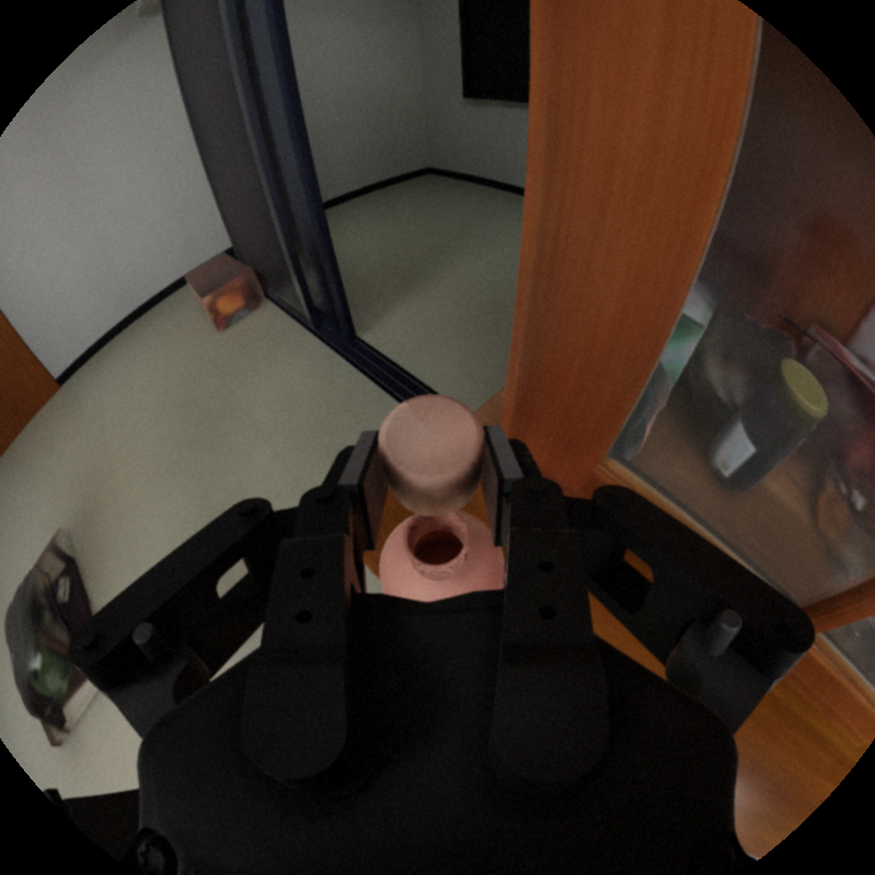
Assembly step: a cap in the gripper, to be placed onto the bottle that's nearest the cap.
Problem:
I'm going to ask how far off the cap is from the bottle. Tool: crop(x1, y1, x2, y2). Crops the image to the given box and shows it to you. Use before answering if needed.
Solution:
crop(290, 370, 540, 620)
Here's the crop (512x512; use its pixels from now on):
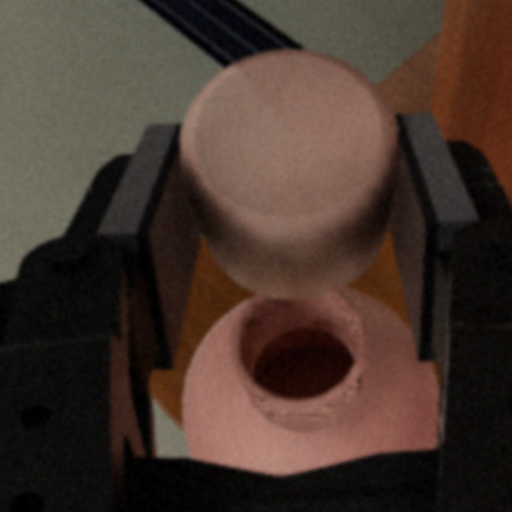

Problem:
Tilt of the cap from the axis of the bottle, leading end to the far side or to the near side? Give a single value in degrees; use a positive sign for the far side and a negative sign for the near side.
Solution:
4

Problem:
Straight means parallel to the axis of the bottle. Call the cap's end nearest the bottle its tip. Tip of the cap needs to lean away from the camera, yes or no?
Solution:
No

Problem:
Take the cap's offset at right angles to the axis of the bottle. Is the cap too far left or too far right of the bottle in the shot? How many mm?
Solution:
Right, 3.1 mm

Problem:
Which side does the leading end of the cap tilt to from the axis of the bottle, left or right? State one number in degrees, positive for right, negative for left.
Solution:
-1

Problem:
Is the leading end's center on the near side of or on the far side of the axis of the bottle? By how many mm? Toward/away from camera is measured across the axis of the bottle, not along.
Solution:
far side, 12.0 mm

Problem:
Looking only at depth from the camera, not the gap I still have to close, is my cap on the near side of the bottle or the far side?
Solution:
It's on the far side.
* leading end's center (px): (294, 211)
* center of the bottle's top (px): (298, 341)
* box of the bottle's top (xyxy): [229, 279, 367, 408]
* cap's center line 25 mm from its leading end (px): (288, 140)
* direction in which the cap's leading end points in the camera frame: [0.03, 0.51, 0.86]
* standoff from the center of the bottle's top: 36.3 mm
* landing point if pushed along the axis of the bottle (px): (305, 289)
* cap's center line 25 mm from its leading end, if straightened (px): (284, 131)
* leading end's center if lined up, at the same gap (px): (286, 274)
